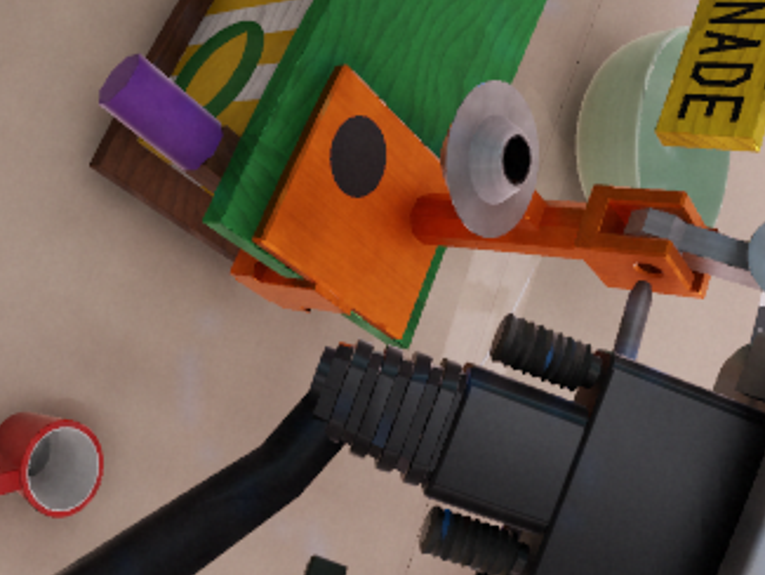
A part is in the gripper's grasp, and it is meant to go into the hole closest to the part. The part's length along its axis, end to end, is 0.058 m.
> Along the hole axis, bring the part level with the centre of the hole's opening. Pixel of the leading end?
(648,270)
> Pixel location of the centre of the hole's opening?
(649,270)
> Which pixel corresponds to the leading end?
(644,283)
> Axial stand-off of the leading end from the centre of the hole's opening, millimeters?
3.7 mm
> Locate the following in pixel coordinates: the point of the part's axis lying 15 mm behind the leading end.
(629,337)
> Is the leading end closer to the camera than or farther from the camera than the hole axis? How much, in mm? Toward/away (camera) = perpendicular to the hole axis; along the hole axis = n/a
Farther, 0.1 mm
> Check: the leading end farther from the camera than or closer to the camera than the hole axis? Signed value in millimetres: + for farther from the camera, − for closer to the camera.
0.1
